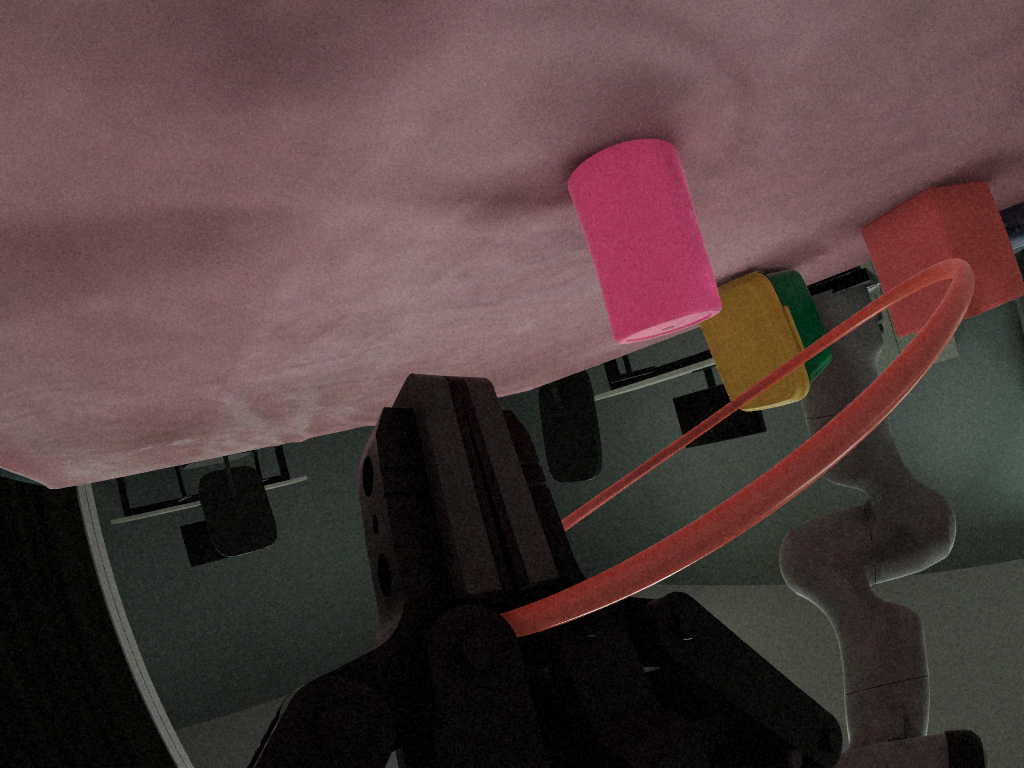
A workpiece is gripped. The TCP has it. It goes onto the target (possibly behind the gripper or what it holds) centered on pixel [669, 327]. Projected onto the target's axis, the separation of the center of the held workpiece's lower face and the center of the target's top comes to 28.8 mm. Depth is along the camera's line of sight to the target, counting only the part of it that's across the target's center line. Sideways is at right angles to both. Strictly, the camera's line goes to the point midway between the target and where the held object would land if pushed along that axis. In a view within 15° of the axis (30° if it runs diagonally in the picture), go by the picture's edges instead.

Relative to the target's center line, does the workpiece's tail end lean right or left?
right
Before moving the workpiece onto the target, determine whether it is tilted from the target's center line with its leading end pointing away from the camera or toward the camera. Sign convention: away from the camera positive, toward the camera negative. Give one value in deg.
1.7
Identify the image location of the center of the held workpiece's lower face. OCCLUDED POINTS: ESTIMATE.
(702, 441)
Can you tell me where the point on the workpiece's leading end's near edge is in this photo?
(713, 513)
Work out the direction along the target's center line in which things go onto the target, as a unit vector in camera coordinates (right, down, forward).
[-0.27, -0.96, 0.09]
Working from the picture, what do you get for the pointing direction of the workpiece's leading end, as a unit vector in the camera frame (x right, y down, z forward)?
[-0.53, -0.82, 0.22]
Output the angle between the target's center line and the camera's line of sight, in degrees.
83.5 degrees
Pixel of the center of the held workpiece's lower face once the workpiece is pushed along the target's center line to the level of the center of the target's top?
(669, 327)
